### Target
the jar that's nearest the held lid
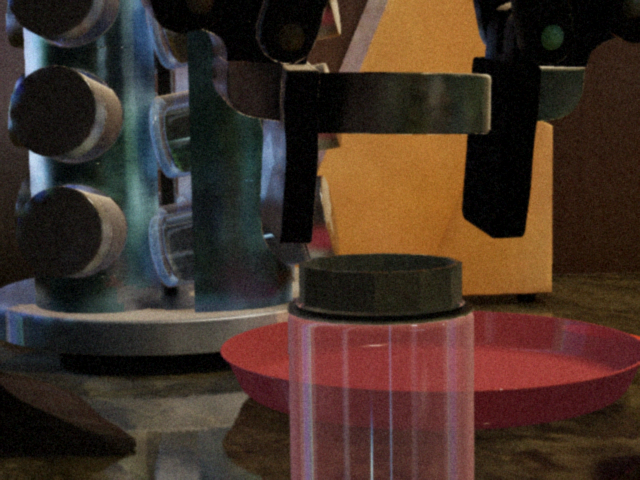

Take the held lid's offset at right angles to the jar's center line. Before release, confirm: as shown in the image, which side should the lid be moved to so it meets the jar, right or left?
Left
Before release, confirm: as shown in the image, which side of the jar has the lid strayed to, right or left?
Right
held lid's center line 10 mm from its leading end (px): (391, 86)
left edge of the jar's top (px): (298, 263)
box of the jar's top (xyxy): [299, 253, 460, 272]
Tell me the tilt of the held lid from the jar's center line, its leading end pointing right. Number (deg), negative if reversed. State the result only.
-1
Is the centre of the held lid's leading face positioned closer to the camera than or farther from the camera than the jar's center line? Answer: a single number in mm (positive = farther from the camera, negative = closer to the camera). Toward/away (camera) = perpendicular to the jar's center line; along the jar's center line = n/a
-10.0
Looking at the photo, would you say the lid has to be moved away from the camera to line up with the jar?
Yes
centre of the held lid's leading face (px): (390, 132)
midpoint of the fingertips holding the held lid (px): (392, 236)
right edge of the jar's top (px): (461, 261)
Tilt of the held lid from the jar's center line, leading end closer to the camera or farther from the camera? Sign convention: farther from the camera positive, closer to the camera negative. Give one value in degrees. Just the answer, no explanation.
0
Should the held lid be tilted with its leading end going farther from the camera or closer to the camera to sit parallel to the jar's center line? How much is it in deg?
0°
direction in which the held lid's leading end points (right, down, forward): [0.00, 0.99, 0.10]
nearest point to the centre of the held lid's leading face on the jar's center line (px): (378, 131)
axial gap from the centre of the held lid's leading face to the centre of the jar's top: 30.0 mm
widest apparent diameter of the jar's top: 161 px
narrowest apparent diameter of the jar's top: 20 px
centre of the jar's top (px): (379, 262)
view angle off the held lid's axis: 89°
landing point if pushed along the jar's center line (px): (392, 267)
